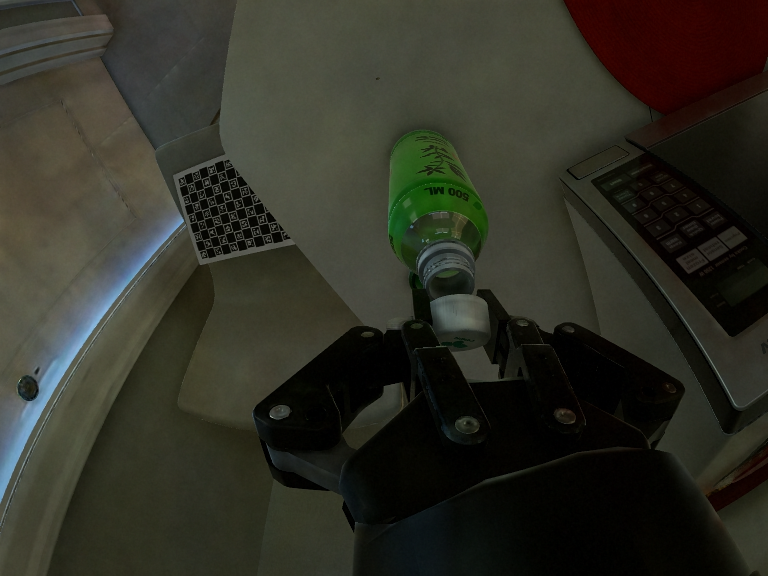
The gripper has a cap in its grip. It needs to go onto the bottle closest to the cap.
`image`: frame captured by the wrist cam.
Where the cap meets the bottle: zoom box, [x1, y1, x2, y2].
[400, 260, 510, 370]
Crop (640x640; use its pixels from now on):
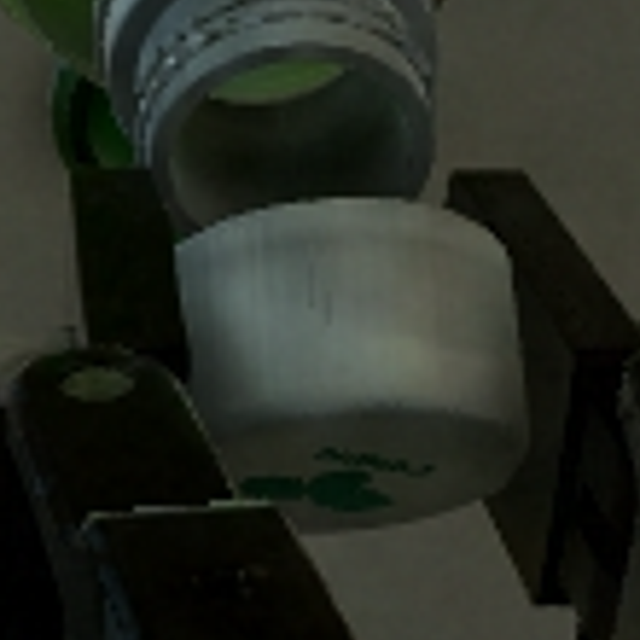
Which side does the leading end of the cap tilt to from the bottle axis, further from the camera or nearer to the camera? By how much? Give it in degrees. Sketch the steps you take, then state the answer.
If it were straight, the cap would be seen about 44° from end-on
It's seen about 65° from end-on
Its back end leans 65 - 44 = 21° further from the camera, so its leading end points nearer to the camera
Answer: Nearer, 21°
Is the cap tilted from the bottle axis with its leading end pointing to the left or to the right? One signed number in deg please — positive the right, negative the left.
5
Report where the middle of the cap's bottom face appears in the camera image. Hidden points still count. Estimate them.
(326, 277)
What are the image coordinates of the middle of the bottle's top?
(292, 160)
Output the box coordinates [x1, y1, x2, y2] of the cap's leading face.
[142, 190, 510, 351]
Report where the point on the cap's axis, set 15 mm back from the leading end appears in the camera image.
(340, 452)
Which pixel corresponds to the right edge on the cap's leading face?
(510, 257)
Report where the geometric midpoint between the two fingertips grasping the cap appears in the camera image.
(293, 274)
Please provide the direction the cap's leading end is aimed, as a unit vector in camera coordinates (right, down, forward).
[0.02, -0.88, 0.48]
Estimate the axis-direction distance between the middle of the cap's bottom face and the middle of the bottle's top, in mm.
15.0 mm
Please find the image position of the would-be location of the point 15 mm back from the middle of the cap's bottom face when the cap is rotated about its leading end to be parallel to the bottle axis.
(351, 413)
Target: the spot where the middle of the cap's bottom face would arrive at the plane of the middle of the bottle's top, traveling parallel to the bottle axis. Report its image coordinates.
(304, 158)
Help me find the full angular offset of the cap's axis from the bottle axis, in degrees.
22°
